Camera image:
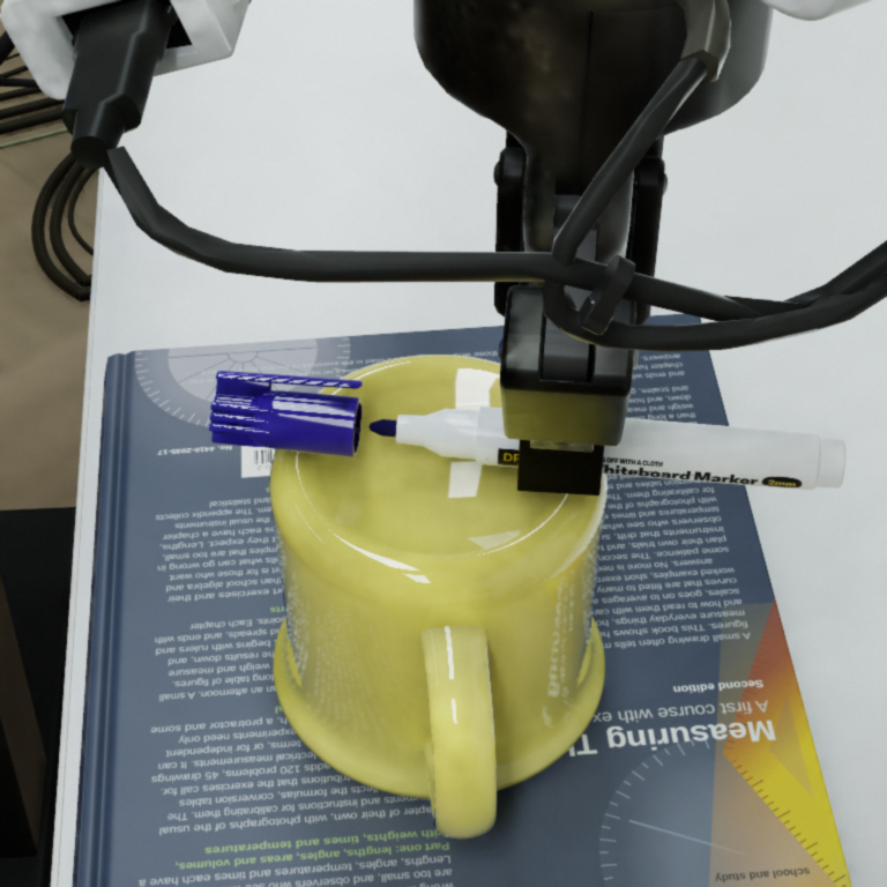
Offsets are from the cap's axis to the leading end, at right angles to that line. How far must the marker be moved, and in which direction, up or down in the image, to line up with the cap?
0.6 mm down

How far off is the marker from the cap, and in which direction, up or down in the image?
0.6 mm up

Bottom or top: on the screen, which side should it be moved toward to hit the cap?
bottom
